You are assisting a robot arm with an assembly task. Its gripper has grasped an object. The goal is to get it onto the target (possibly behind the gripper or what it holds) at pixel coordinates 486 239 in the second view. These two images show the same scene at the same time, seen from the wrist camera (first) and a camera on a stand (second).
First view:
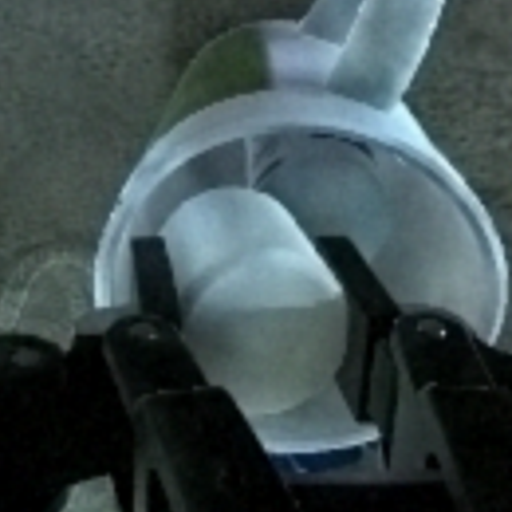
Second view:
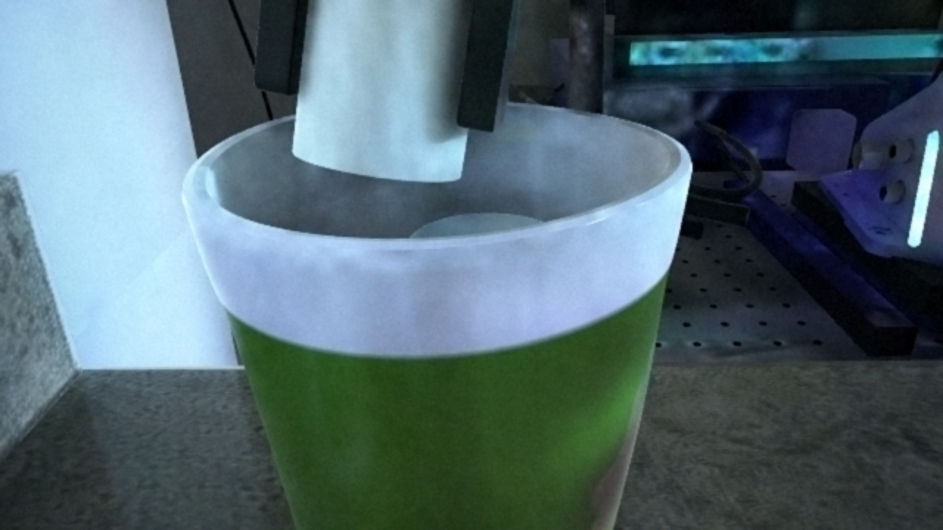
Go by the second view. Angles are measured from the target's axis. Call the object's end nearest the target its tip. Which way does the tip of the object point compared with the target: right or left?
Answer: Left
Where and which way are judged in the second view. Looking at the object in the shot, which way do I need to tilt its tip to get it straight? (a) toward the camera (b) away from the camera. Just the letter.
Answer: b
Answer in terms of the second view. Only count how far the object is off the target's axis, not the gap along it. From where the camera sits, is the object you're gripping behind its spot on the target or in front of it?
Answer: Behind
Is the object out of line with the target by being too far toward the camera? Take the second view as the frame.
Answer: No
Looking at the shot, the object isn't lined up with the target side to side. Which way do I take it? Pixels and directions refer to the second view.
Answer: Right
